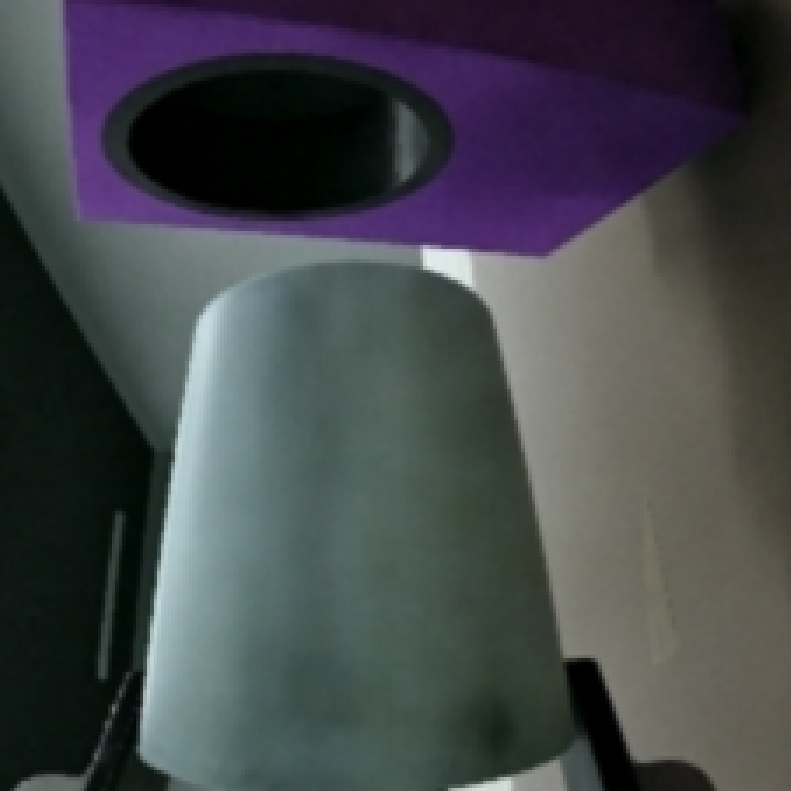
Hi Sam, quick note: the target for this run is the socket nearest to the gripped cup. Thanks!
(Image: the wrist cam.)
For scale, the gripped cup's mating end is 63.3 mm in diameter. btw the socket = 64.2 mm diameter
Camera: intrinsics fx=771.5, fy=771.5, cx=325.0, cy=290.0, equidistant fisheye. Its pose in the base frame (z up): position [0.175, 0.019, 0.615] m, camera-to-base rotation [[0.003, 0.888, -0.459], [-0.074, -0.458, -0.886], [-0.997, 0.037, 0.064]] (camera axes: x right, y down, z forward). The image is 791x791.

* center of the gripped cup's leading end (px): (345, 312)
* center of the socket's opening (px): (277, 153)
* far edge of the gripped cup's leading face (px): (340, 354)
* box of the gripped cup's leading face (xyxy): [210, 254, 479, 354]
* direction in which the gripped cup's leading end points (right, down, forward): [-0.02, -0.92, 0.39]
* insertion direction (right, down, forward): [-0.02, -0.95, 0.30]
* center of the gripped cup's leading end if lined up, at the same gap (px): (276, 314)
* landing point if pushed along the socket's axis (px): (341, 151)
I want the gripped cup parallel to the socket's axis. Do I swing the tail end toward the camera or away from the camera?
away
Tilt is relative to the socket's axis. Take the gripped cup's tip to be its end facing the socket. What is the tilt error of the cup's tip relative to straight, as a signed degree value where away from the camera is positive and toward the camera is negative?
+6°
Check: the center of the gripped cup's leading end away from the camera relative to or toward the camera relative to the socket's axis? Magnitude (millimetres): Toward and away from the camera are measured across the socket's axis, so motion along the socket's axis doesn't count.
toward, 1 mm
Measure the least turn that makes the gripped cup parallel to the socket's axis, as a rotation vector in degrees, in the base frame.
[0, -1, -6]
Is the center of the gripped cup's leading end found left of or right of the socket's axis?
right
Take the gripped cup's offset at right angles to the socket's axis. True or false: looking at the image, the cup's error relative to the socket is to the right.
True
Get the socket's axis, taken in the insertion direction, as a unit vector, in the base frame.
[-0.99, 0.17, 0.00]
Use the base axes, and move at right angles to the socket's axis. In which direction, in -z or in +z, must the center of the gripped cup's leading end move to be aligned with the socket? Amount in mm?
+z, 14 mm
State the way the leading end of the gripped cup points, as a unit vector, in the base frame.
[-1.00, 0.07, 0.01]
